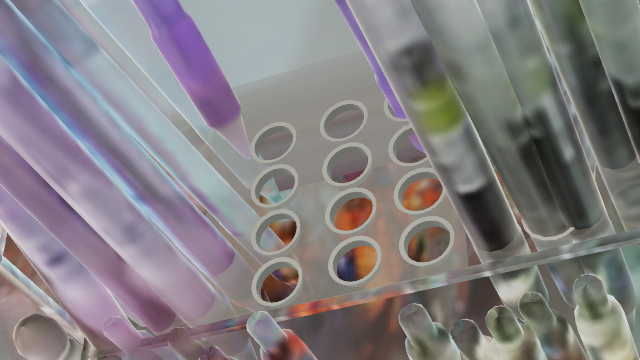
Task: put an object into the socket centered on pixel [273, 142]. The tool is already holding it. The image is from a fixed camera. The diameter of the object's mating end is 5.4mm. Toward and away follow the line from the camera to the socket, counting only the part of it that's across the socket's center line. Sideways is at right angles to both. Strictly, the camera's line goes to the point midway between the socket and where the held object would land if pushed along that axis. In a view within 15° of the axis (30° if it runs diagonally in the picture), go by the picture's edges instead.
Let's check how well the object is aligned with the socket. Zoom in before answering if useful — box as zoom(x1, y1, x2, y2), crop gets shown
zoom(170, 50, 380, 260)
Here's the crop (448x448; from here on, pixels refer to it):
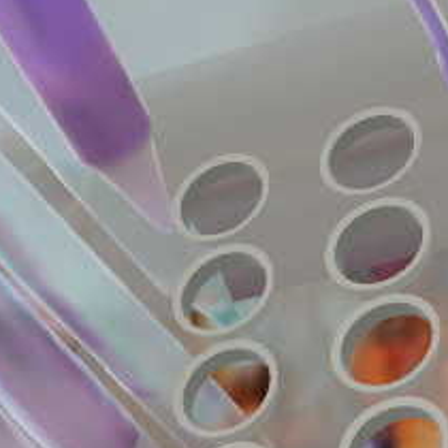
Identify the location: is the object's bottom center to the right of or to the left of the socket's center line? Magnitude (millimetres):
7.7 mm left
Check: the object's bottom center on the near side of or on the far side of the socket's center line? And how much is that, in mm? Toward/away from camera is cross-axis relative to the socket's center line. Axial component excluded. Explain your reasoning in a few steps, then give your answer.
Bottom at (170,232), socket at (220,196)
Gap along the axis ≈ 3.7 mm
Pushed straight in, it lands at (183,249)
Its miss has a component of 20.5 px to the near side
Scale that way ≈ 5.52 px/mm
Offset = 20.5 / 5.52 = 3.7 mm
Final answer: 3.7 mm to the near side
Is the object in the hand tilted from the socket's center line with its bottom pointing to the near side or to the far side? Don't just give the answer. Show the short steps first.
Bottom at (170,232)
30 mm back along its center line: (58,44)
If it were straight, that would be at (57,83)
The difference has a component of 37.5 px to the far side
At about 5.46 px/mm, that's 37.5 / 5.46 = 6.9 mm
Its back end leans asin(6.9 / 30) = 13° that way, so its bottom points to the near side
Final answer: Near side
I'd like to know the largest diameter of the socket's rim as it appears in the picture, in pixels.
91
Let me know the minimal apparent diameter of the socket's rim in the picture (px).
62
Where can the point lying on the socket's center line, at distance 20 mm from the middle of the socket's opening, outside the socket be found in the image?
(151,100)
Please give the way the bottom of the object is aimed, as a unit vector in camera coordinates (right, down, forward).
[0.40, 0.73, 0.55]
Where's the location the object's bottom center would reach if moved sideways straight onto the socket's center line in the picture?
(208,179)
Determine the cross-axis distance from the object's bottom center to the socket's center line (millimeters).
8.6
